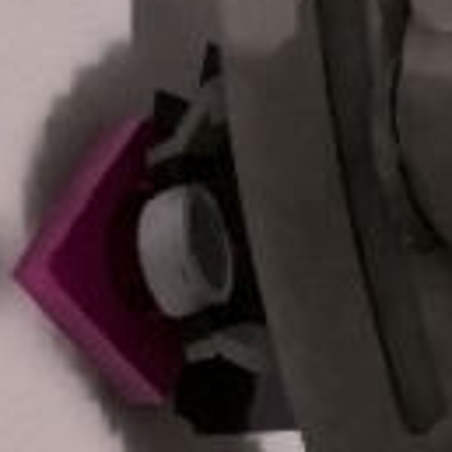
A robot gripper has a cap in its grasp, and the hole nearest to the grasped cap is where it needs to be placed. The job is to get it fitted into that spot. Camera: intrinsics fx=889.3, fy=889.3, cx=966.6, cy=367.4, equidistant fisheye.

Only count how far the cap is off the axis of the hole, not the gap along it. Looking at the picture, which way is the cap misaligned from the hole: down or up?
Down

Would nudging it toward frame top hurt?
No

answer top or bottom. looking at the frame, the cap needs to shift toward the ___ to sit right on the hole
top

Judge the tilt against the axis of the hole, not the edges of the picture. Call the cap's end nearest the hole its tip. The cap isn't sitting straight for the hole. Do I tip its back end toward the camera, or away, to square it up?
Toward

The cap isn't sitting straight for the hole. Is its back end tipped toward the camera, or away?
Away

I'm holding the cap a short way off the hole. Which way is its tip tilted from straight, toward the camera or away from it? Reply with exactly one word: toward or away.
toward

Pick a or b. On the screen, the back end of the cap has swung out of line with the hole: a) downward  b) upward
b
